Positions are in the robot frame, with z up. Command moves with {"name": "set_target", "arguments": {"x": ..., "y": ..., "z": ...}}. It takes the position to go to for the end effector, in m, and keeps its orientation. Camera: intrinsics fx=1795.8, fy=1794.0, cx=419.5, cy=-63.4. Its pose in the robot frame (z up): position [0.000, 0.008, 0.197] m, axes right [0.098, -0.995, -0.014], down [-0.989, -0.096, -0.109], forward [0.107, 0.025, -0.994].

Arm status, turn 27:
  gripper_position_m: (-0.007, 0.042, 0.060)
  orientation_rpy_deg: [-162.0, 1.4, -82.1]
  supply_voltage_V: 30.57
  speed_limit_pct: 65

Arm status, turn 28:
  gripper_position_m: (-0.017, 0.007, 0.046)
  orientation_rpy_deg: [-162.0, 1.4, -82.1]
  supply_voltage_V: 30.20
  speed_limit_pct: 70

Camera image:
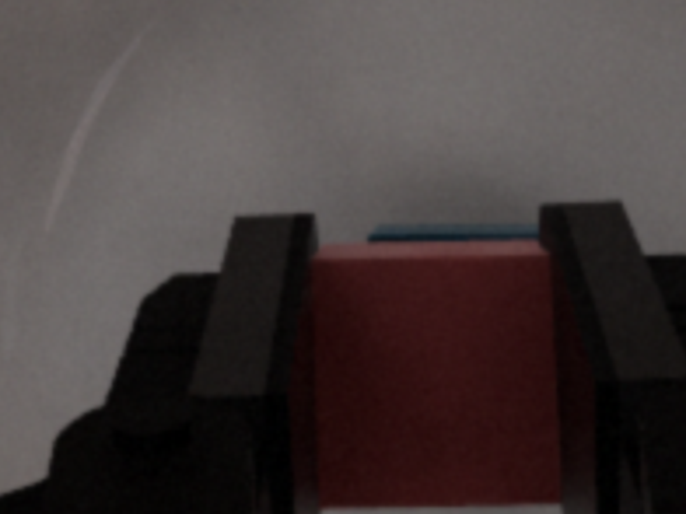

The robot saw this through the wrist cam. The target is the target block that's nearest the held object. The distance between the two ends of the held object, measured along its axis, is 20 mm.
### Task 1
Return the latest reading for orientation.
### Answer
[-162.0, 1.4, -82.1]
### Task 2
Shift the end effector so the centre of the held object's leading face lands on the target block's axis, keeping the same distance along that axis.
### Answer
{"name": "set_target", "arguments": {"x": -0.017, "y": 0.003, "z": 0.046}}
